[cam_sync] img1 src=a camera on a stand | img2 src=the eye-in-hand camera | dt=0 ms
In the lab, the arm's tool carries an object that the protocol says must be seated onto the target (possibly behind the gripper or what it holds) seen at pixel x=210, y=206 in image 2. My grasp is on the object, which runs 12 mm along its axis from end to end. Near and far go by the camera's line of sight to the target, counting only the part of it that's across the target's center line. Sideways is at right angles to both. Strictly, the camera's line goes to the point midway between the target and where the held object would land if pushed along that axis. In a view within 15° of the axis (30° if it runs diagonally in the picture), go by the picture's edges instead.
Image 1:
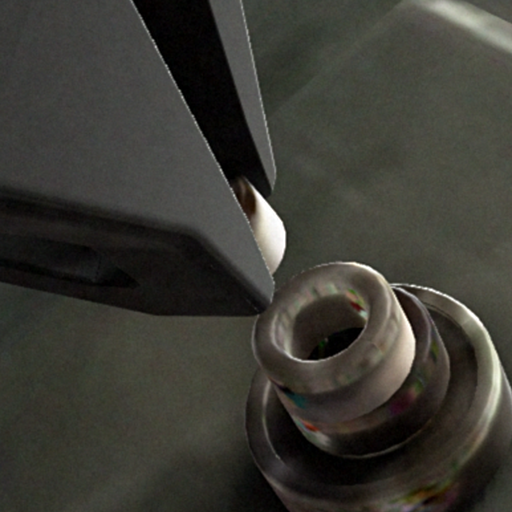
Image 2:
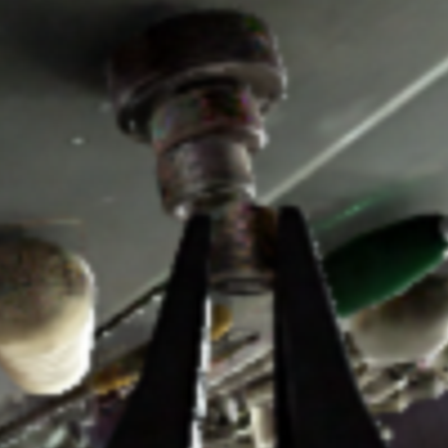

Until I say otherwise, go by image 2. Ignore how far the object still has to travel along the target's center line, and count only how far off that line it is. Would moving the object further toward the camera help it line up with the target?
No

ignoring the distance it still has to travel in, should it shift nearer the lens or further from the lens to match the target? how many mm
further from the lens, 8.5 mm

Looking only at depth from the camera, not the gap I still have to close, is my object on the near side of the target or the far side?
It's on the near side.

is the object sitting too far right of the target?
yes

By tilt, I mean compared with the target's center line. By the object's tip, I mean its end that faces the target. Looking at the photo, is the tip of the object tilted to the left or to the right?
To the right.

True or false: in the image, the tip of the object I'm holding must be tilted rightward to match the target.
False
